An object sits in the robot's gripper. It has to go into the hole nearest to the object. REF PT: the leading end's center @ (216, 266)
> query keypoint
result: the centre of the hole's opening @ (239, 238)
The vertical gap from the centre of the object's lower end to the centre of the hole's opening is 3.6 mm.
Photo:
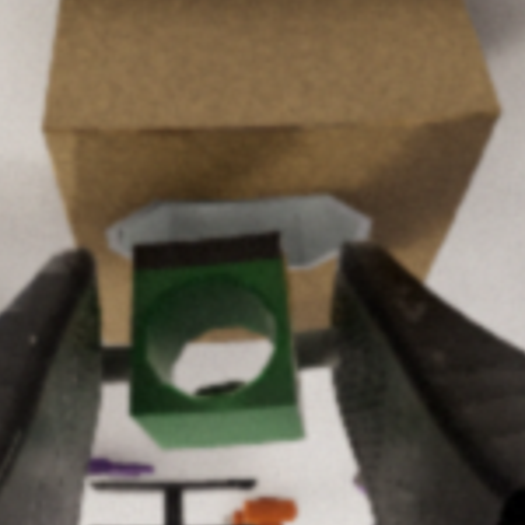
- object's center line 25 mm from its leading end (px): (222, 415)
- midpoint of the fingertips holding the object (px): (216, 297)
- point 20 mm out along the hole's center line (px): (247, 355)
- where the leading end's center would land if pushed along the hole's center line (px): (215, 246)
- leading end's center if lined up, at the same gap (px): (241, 258)
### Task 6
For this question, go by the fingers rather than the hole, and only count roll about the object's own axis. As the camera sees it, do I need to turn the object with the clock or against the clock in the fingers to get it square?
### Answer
with
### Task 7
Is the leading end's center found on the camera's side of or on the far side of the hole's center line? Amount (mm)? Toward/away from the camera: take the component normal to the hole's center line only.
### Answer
far side, 2 mm
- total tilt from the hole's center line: 1 deg
